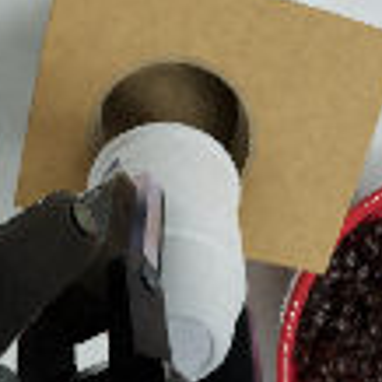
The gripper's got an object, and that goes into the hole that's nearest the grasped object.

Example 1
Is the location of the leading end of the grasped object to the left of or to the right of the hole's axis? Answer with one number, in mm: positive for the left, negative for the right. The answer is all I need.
3.6
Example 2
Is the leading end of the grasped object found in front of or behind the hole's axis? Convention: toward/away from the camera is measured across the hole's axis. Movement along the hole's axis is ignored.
behind
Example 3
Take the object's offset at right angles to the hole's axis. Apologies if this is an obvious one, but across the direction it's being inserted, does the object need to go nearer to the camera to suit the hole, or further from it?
nearer
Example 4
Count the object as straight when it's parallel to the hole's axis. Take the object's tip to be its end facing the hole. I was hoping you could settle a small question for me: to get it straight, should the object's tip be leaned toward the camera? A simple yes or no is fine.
No
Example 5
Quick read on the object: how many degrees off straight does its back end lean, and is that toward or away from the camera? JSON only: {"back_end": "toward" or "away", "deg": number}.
{"back_end": "away", "deg": 9}
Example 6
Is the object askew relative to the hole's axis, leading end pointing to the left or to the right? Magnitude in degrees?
0 degrees
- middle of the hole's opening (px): [172, 139]
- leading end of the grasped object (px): [163, 191]
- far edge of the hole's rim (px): [176, 212]
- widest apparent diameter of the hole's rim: 156 px
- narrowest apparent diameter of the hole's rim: 149 px
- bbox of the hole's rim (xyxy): [93, 62, 250, 212]
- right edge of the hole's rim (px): [250, 135]
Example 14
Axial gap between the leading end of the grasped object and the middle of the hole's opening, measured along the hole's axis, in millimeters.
Can't tell exactly at this size: probably 0 to 20 mm. A closer look would settle it.
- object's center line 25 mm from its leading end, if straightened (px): [164, 222]
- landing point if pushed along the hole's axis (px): [163, 182]
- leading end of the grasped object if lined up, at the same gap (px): [172, 146]
